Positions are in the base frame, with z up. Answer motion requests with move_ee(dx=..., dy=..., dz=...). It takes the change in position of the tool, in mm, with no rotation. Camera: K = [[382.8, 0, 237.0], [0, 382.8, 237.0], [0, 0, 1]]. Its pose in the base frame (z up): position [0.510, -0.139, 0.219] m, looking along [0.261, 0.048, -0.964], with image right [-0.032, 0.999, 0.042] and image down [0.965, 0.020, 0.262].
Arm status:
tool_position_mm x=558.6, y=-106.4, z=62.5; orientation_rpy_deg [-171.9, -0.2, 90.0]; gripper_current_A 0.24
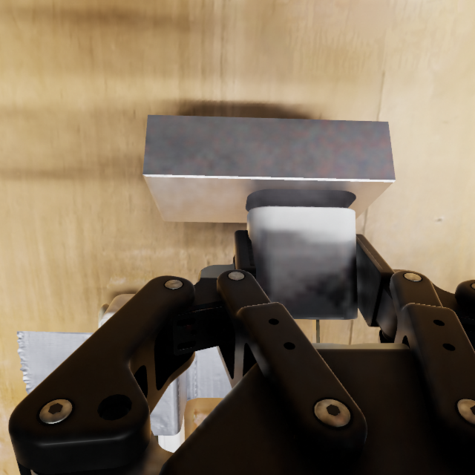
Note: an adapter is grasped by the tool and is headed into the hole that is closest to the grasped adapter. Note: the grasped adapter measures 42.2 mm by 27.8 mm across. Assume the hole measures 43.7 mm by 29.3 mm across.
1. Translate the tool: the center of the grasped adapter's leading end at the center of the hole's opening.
move_ee(dx=-3.4, dy=0.1, dz=-2.5)
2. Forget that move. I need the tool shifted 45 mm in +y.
move_ee(dx=0.0, dy=45.0, dz=0.0)
